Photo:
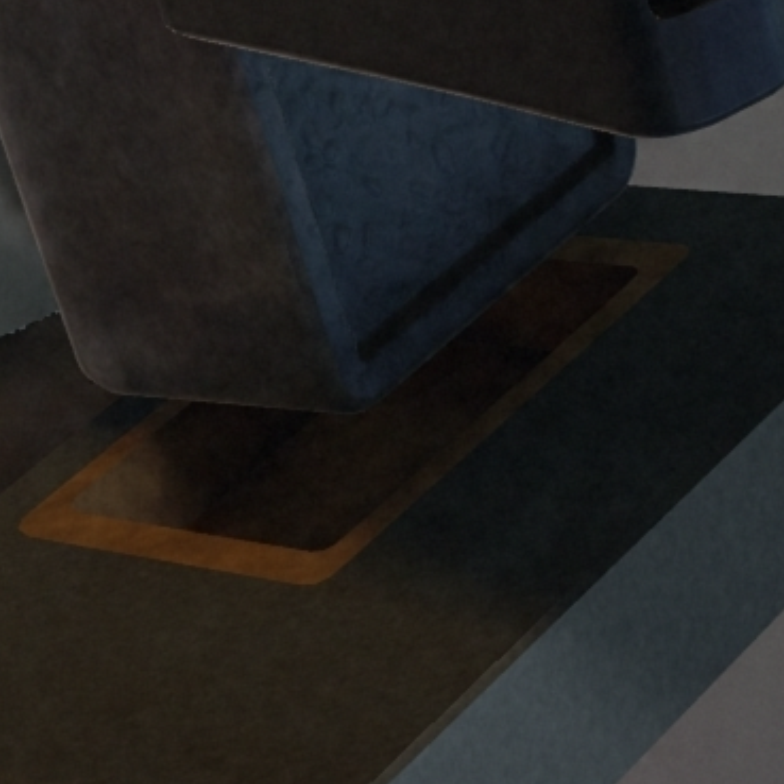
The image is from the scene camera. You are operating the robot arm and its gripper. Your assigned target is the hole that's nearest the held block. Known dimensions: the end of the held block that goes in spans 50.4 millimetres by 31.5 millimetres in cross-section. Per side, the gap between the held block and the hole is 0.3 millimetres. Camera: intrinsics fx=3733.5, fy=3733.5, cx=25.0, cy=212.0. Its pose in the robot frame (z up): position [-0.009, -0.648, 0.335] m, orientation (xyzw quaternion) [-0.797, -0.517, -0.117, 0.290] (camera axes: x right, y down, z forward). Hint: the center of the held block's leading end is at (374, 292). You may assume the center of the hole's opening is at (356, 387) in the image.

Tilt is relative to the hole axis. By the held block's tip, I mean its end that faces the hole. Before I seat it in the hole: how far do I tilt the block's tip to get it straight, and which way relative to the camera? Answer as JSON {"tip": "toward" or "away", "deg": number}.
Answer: {"tip": "away", "deg": 2}
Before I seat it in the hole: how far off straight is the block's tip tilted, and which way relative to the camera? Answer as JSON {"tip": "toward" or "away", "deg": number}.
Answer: {"tip": "toward", "deg": 2}
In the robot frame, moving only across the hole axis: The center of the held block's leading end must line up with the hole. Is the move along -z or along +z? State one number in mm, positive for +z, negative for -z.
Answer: -1.4
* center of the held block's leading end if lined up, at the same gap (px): (334, 314)
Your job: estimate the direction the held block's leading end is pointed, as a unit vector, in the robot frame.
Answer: [0.88, 0.17, -0.44]
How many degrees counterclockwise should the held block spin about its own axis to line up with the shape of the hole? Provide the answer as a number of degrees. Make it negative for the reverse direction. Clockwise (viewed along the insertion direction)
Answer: -1
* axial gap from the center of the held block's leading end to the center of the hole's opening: 7.9 mm
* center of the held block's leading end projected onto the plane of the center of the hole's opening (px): (396, 365)
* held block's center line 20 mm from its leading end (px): (316, 99)
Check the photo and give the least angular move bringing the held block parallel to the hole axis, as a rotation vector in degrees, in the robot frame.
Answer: [0, 1, 1]
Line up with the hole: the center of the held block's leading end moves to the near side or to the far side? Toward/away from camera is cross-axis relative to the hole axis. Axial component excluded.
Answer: near side
